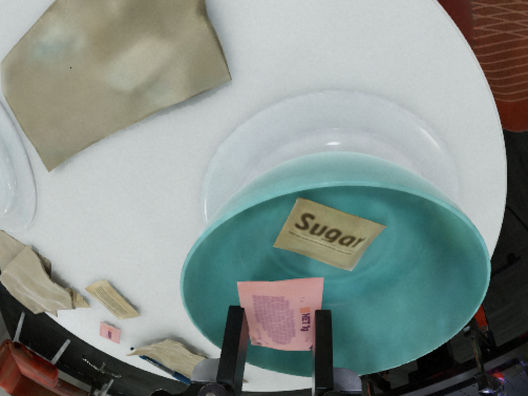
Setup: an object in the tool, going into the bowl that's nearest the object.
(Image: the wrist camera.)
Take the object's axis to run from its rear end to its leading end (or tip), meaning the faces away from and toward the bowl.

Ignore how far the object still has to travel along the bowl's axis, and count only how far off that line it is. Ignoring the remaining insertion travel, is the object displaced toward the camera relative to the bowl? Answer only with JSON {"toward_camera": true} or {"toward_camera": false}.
{"toward_camera": true}
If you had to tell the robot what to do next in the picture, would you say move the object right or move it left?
I'd say move it right.
